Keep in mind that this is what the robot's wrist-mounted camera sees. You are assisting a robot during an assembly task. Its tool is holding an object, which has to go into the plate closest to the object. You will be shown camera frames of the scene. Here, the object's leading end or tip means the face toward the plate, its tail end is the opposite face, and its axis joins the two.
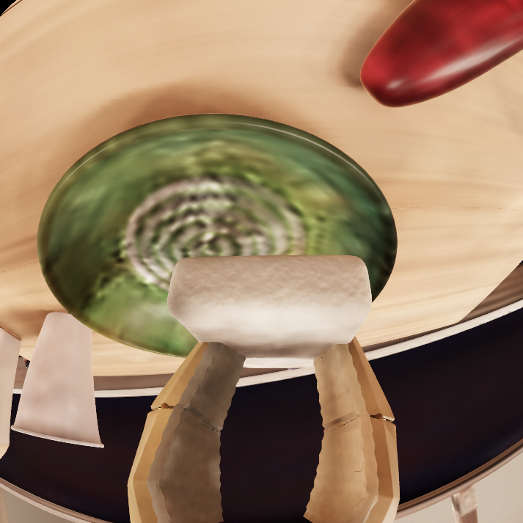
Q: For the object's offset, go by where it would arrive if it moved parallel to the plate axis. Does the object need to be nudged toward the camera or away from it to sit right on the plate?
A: Away from it
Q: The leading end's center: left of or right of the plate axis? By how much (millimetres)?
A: 29.5 mm right
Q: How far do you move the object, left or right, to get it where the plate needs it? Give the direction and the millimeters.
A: 29.5 mm left
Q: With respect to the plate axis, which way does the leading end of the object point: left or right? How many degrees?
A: 8.0 degrees right
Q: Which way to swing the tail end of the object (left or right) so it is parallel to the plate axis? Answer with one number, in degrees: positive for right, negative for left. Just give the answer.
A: 8.0
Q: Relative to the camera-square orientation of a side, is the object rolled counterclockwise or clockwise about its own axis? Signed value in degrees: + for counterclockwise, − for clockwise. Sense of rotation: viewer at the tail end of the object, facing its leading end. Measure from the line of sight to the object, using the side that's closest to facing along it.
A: 2.8
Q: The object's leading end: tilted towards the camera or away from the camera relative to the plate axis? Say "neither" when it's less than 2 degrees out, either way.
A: towards
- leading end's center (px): (272, 309)
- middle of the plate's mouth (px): (215, 300)
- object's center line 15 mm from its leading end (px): (272, 339)
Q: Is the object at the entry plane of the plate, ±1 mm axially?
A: no
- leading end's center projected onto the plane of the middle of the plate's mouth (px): (268, 283)
